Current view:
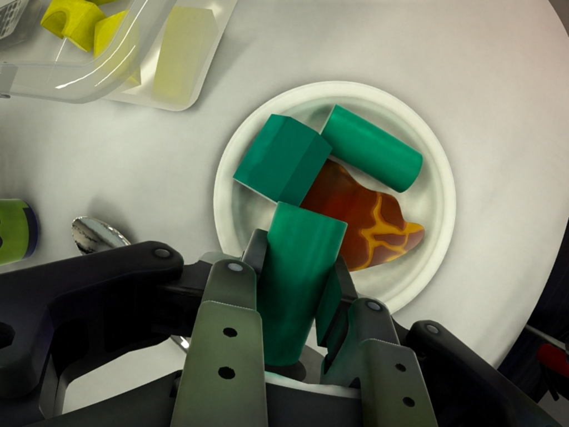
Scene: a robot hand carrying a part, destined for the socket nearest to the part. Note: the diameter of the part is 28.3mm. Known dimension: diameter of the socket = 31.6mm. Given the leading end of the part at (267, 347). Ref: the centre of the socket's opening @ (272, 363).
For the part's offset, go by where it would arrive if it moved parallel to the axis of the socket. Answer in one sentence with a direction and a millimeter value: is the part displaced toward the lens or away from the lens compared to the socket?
It is displaced 2 mm toward the lens.
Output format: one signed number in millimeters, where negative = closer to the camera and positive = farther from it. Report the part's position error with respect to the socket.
-2
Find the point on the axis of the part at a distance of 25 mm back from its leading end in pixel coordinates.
(285, 295)
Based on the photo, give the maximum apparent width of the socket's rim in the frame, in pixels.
72
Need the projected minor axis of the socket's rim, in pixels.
35
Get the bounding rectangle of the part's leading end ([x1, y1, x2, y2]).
[234, 330, 299, 366]
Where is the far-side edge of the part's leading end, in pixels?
(272, 334)
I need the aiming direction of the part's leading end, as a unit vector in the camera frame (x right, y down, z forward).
[-0.31, 0.95, 0.03]
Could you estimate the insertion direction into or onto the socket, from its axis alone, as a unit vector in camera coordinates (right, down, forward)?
[-0.31, 0.95, 0.03]
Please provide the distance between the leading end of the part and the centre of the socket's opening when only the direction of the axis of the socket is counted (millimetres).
8
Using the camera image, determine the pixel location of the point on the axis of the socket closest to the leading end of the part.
(277, 348)
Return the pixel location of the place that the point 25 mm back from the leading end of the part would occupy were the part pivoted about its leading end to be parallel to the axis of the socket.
(285, 295)
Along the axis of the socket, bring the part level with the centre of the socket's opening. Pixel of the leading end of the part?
(261, 362)
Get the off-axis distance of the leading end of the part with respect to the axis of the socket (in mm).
5
